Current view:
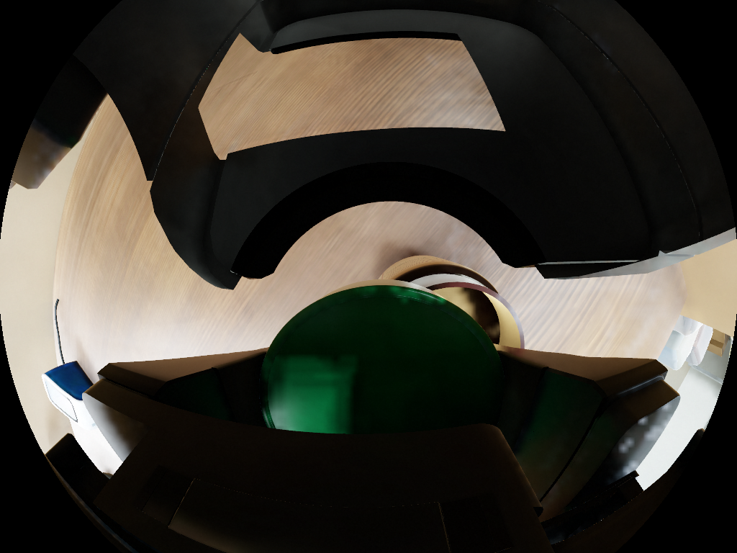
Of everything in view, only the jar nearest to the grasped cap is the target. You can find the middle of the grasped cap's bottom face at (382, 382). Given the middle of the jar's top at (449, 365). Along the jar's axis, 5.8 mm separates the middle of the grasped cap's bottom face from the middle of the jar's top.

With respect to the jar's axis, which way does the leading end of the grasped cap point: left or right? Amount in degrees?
Left, 2°

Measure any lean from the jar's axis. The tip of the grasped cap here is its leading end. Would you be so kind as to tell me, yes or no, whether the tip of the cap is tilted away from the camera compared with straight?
Yes
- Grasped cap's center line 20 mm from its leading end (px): (381, 415)
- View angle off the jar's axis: 32°
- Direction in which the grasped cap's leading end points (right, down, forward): [0.06, -0.03, 1.00]
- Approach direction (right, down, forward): [0.07, -0.15, 0.99]
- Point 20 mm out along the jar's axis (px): (464, 398)
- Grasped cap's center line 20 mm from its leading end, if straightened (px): (380, 422)
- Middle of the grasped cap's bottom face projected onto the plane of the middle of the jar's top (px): (382, 373)
